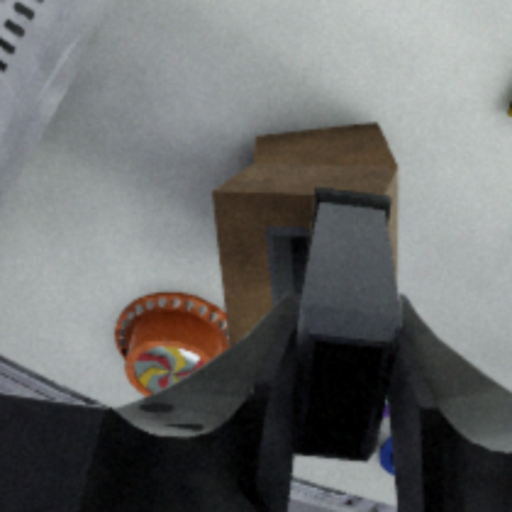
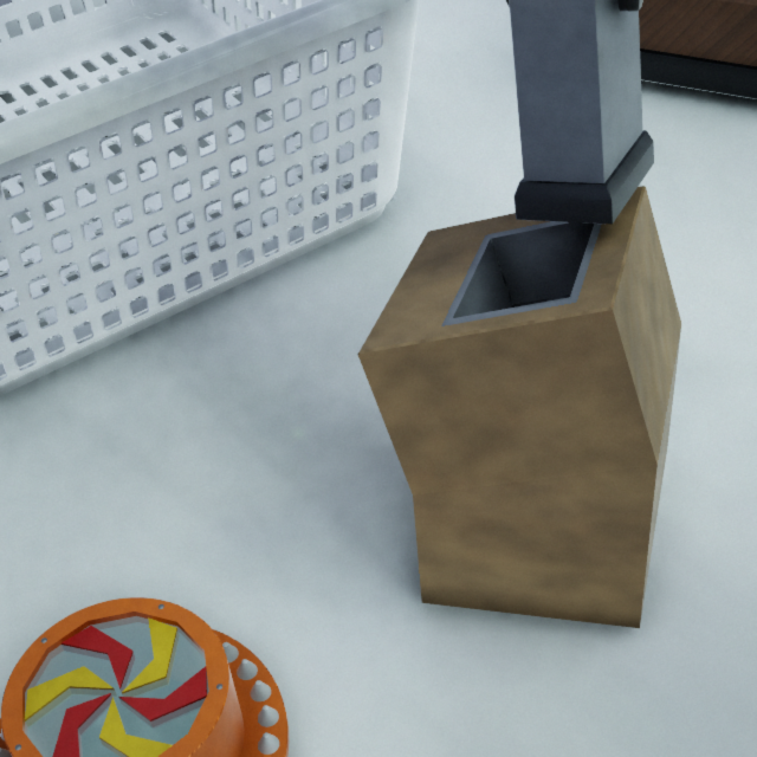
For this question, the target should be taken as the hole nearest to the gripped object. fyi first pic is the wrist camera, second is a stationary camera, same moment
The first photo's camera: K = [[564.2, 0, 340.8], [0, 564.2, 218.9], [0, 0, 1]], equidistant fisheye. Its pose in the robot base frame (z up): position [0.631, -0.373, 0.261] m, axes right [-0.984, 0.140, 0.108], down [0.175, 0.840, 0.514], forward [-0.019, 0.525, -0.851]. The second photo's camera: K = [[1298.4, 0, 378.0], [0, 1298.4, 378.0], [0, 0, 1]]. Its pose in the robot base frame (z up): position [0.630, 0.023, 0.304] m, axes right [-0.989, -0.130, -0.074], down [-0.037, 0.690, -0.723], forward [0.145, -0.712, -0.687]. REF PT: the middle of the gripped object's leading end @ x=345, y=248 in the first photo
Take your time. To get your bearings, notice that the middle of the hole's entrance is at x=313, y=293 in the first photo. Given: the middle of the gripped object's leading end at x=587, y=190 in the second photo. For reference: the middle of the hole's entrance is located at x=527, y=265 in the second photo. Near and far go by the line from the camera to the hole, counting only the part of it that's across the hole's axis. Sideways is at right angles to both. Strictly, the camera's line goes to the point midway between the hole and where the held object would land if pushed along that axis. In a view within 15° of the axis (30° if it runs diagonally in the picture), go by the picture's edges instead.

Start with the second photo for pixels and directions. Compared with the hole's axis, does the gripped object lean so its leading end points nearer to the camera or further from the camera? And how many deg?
further, 2 deg
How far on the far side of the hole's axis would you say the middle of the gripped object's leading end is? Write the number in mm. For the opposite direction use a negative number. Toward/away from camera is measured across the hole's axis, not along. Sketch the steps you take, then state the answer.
The second photo: leading end at x=587, y=190, hole at x=527, y=265
The first photo: leading end at x=345, y=248, hole at x=313, y=293
Let g be the gap along the axis, d the offset away from the second photo's camera, and s the offset to the right in the second photo
s ≈ 20.2 mm
In the second photo it looks 13.9 mm out along the axis: 0.92 g + 0.39 d - 0.01 s = 13.9
In the first photo it looks -19.1 mm out along the axis: 0.52 g - 0.6 d - 0.61 s = -19.1
Solving: g = 7.7 mm, d = 18.0 mm
=> +18.0
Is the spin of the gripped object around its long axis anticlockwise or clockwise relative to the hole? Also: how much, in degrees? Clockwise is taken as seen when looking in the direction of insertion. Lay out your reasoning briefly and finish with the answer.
Across its leading end, its midline runs from x=541, y=189 to x=634, y=192
Matched to the hole, that would run from x=539, y=191 to x=635, y=190
So it's rolled about 8° clockwise
=> clockwise, 8 deg
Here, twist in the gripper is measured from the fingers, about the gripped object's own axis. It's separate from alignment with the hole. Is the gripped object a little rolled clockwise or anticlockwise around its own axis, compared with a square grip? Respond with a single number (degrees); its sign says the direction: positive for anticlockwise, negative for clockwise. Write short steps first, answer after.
Across its leading end, its midline runs from x=541, y=189 to x=634, y=192
Square in the fingers, that would run from x=539, y=191 to x=635, y=190
So it's rolled about 7° clockwise
=> -7
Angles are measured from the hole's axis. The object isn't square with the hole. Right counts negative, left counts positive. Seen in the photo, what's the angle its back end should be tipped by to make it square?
11°
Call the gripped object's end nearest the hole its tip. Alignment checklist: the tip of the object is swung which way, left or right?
left
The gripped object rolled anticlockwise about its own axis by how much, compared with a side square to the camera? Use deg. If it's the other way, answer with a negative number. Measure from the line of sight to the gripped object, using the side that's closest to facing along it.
-18
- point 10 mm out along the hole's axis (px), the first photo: x=306, y=305
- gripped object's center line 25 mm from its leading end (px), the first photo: x=344, y=277
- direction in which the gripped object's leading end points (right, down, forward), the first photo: [0.02, -0.32, 0.95]
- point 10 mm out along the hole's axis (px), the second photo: x=516, y=231
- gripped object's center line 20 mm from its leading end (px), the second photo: x=582, y=118
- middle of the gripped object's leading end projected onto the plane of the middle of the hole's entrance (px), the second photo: x=594, y=217
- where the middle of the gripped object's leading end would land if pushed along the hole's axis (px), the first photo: x=350, y=239
